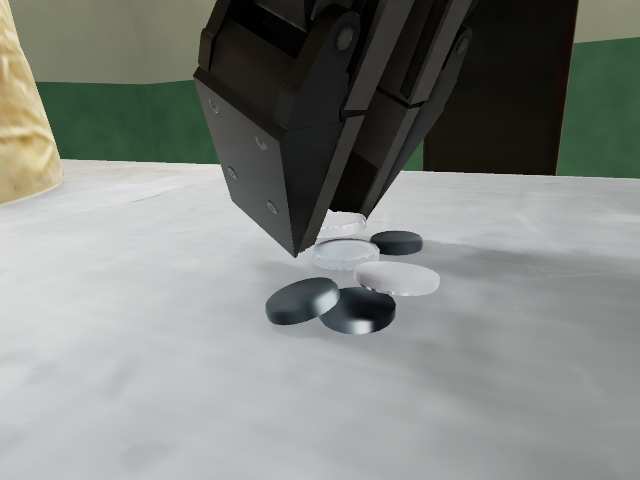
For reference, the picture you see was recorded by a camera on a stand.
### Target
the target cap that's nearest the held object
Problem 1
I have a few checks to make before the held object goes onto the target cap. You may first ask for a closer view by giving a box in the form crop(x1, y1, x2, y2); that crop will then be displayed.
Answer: crop(250, 180, 430, 360)
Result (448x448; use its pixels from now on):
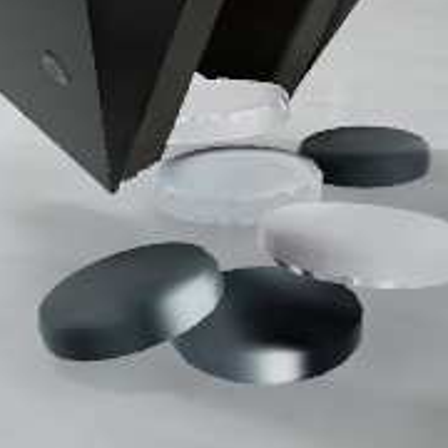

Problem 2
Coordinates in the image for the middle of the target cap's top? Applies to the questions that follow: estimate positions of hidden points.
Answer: (235, 169)

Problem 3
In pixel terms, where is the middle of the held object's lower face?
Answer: (202, 120)

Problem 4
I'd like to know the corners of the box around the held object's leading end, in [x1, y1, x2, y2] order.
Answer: [115, 99, 289, 144]

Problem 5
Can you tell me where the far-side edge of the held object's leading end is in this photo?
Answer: (203, 100)

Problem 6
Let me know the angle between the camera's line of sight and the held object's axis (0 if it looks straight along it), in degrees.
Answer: 76°

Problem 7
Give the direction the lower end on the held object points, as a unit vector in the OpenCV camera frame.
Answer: [0.09, 0.96, 0.27]

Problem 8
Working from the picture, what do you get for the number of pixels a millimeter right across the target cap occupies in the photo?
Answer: 8.9

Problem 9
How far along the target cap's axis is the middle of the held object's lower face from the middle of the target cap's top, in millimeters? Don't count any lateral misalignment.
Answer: 6 mm

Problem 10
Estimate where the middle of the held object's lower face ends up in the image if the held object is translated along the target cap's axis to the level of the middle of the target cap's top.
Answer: (204, 172)

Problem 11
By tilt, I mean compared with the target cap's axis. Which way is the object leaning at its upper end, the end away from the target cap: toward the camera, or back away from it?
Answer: Back away from it

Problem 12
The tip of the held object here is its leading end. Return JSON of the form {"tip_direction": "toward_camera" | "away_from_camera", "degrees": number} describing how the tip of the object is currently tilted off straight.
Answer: {"tip_direction": "toward_camera", "degrees": 3}

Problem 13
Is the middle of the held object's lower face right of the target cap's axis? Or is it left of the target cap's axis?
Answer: left

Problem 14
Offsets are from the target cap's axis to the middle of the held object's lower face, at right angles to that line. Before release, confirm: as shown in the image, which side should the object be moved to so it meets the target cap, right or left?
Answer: Right

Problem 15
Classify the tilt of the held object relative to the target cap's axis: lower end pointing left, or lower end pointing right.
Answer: right

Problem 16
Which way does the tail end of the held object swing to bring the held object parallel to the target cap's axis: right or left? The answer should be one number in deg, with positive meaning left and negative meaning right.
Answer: -2
